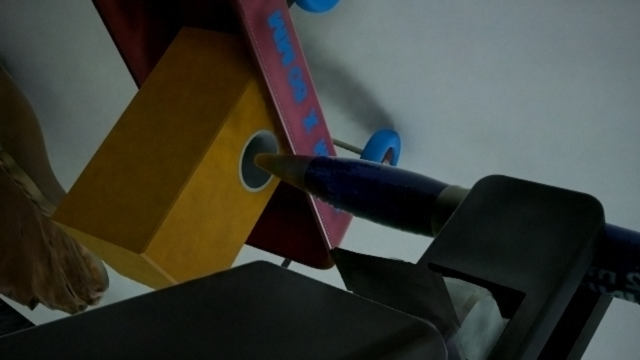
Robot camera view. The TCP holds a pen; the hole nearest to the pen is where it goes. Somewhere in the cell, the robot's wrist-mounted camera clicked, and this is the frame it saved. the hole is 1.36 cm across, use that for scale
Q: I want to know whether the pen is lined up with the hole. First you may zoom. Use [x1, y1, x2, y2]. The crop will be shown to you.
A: [180, 20, 430, 270]
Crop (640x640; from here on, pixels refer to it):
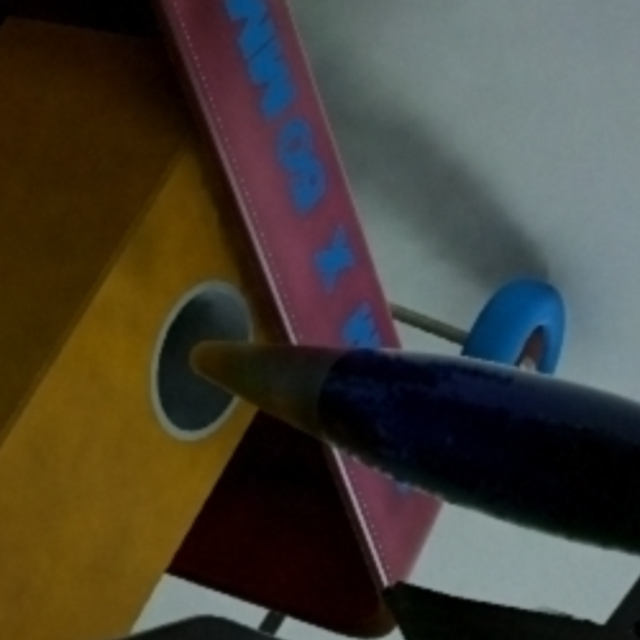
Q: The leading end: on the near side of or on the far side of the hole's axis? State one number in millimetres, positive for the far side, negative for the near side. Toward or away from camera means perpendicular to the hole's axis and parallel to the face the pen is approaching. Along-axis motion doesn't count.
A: -9.0
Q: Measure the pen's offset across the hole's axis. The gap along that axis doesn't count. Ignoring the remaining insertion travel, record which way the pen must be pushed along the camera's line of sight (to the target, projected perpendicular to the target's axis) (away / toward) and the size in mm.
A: Away, 9.0 mm
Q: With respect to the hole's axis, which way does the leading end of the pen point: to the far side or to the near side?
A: Far side
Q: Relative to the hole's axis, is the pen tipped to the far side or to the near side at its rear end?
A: Near side
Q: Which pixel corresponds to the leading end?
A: (198, 356)
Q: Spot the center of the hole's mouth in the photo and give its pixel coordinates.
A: (204, 360)
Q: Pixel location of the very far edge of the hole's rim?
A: (244, 371)
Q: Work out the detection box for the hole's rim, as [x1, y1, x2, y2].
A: [157, 289, 248, 430]
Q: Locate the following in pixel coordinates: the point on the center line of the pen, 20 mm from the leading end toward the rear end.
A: (365, 402)
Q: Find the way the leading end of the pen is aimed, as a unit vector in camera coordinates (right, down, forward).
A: [-0.73, -0.21, 0.65]
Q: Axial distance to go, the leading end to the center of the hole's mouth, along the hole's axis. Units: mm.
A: 5.9 mm
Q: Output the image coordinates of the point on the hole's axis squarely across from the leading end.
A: (253, 374)
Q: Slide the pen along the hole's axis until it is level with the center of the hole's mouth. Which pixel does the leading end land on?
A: (147, 342)
